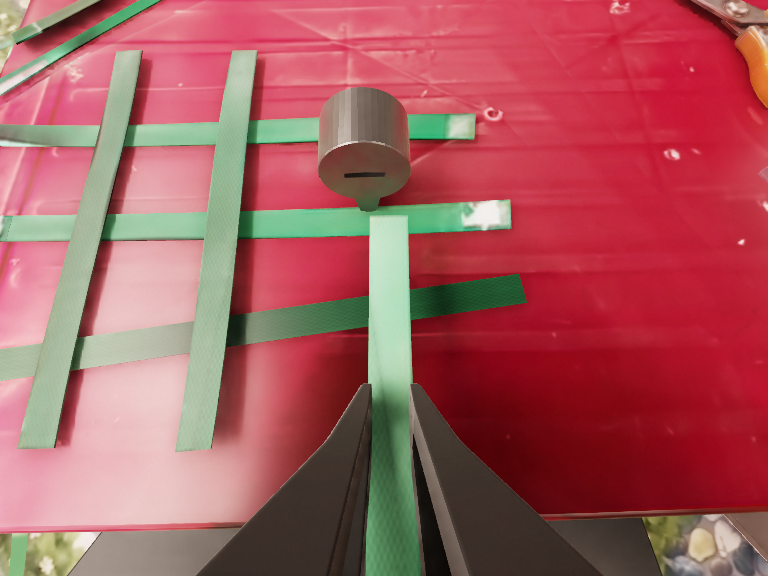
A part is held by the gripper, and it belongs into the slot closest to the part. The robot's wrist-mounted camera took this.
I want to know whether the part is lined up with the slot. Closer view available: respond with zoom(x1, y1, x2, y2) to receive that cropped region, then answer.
zoom(260, 160, 460, 360)
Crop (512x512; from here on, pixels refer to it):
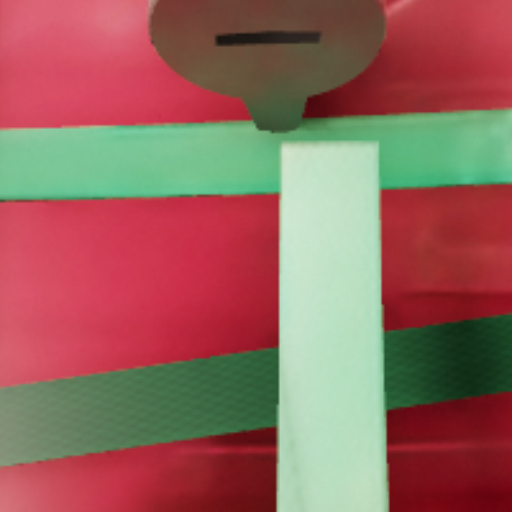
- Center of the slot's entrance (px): (268, 37)
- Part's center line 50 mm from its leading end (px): (333, 442)
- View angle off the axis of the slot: 55 degrees
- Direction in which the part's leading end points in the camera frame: [0.00, -0.93, 0.36]
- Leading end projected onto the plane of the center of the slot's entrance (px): (325, 29)
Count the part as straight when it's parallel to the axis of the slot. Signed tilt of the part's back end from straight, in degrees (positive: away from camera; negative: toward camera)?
-5°
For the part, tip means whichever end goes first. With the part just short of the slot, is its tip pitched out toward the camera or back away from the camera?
Back away from the camera
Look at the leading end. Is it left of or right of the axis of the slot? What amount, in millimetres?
Right, 9.9 mm
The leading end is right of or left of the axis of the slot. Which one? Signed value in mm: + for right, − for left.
9.9
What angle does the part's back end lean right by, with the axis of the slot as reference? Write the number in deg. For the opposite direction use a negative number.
-1
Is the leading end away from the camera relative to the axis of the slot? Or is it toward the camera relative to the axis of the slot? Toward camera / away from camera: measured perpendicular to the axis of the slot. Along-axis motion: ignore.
Toward
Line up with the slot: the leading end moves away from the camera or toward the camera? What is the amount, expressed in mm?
Away, 2.2 mm
